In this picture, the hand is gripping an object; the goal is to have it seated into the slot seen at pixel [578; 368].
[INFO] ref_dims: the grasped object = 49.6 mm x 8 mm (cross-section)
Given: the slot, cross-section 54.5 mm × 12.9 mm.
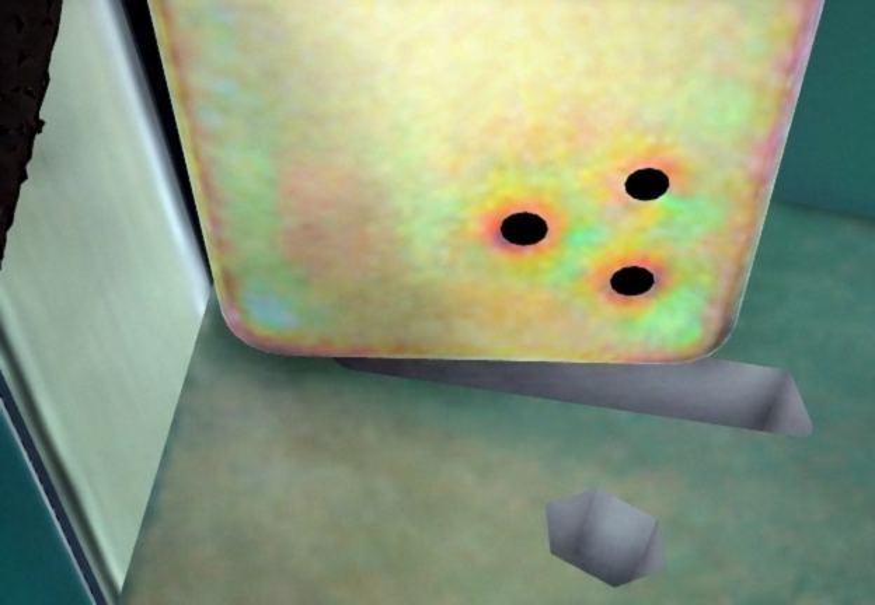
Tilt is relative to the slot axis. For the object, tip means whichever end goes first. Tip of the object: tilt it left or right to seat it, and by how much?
Left by 7.7°
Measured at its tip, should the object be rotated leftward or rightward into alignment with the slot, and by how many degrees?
Leftward, 7.7°
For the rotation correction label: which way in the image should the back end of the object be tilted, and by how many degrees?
Right, 7.7°
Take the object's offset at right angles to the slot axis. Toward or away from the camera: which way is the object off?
Toward the camera
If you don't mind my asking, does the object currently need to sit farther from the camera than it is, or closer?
farther
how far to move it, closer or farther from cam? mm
farther, 9.9 mm
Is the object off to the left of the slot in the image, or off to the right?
It's off to the left.
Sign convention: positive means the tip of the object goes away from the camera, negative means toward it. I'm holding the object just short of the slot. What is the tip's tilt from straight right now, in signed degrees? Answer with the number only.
17.8
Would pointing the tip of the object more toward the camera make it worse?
No
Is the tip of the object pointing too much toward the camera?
No
